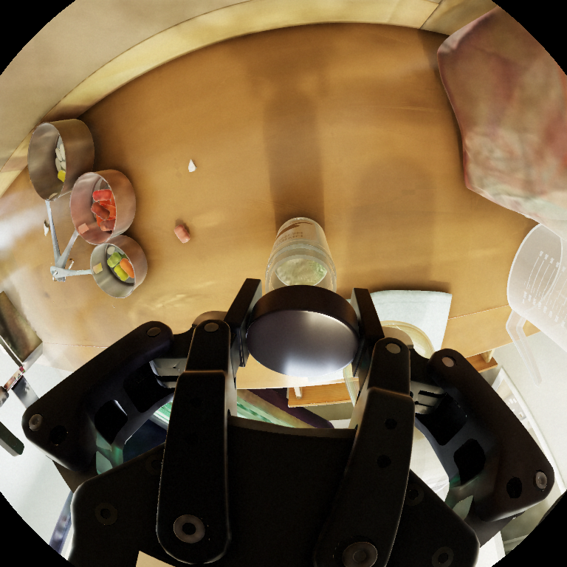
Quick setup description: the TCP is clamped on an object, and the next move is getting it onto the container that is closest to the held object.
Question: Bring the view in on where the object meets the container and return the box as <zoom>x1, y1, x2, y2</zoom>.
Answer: <zoom>220, 170, 420, 370</zoom>
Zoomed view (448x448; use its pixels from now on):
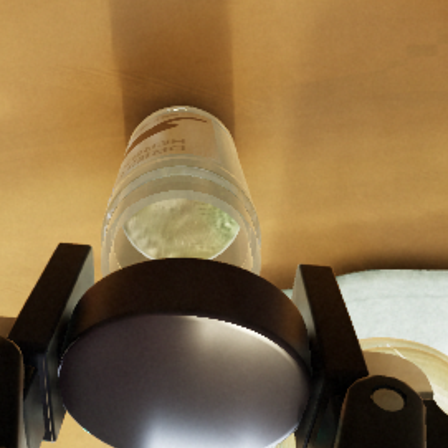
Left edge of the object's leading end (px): (70,342)
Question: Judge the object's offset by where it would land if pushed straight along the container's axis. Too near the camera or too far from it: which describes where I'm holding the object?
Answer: Too near the camera.
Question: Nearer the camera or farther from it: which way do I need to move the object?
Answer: Farther from it.
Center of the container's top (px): (180,265)
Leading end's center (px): (187,350)
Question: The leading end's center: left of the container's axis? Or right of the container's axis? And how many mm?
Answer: 1.5 mm right
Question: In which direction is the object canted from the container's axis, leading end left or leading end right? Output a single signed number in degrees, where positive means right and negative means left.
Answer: 4
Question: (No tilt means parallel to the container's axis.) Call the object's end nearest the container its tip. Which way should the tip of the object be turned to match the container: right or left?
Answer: Left
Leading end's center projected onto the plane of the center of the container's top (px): (187,261)
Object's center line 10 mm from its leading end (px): (183,393)
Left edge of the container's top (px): (100,265)
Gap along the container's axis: 34.2 mm
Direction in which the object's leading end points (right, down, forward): [0.13, -0.62, 0.77]
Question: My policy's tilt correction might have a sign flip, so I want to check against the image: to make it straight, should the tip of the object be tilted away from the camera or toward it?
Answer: The tip should be tilted away from the camera.
